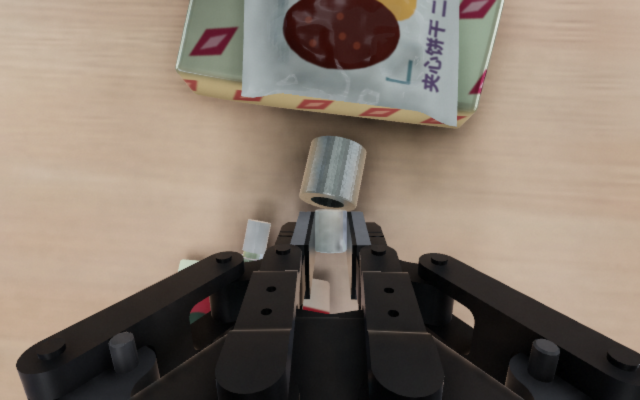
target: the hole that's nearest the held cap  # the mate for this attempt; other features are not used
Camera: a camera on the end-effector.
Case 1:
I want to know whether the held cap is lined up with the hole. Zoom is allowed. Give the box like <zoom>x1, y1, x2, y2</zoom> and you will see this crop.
<zoom>290, 170, 390, 270</zoom>
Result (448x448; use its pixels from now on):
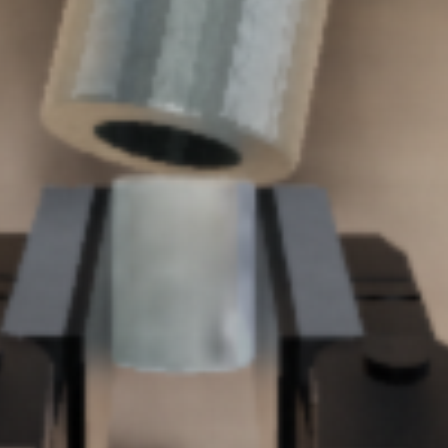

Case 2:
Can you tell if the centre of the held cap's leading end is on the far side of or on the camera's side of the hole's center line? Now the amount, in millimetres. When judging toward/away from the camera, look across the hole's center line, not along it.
camera's side, 2 mm

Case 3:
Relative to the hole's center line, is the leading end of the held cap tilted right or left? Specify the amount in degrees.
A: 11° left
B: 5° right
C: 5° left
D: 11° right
A

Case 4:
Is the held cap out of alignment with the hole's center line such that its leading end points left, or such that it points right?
left

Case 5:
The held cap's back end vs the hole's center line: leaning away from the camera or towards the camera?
away

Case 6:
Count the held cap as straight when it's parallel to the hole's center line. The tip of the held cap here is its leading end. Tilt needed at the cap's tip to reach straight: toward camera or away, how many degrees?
Away, 15°

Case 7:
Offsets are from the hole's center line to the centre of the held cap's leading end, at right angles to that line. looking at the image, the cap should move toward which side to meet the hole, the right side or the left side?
the left side
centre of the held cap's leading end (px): (183, 178)
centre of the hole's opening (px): (167, 145)
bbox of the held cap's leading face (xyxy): [110, 175, 255, 180]
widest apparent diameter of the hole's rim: 153 px
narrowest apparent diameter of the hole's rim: 38 px
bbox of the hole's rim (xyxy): [92, 120, 242, 169]
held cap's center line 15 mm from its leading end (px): (181, 327)
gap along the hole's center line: 3 mm
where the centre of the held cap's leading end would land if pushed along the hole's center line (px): (189, 145)
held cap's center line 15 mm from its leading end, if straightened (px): (152, 323)
